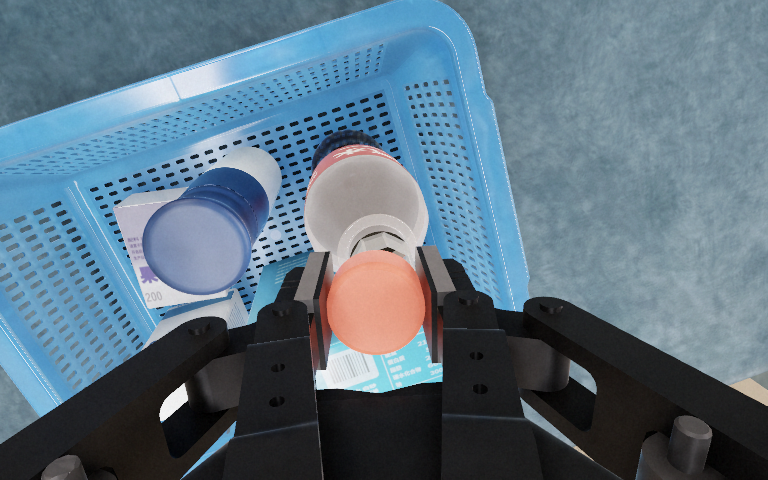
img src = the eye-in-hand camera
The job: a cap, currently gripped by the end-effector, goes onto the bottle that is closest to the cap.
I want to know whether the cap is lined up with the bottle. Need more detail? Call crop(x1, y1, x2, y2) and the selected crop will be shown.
crop(310, 220, 460, 370)
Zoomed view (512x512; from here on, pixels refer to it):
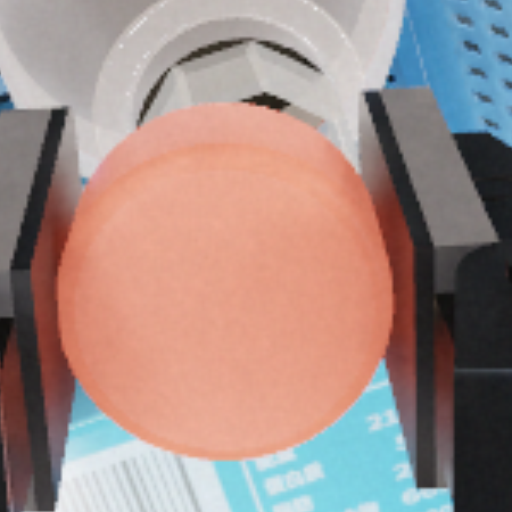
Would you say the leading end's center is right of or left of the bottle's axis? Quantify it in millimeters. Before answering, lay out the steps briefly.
Leading end at (225, 245), bottle at (256, 186)
Gap along the axis ≈ 14.4 mm
Pushed straight on, it lands at (210, 184)
Its miss has a component of 43.5 px left
Scale that way ≈ 9.5 px/mm
Offset = 43.5 / 9.5 = 4.6 mm
Answer: left, 4.6 mm
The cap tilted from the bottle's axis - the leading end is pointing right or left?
right
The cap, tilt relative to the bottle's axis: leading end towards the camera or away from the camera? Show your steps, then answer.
If it were straight, the cap would be seen about 27° from end-on
It's seen about 20° from end-on
Its tail end leans 27 - 20 = 7° towards the camera, so its leading end points away from the camera
Answer: away
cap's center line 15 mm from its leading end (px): (224, 305)
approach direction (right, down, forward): [-0.13, -0.33, 0.94]
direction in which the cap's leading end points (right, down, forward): [-0.01, -0.24, 0.97]
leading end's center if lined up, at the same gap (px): (275, 246)
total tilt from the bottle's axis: 9°
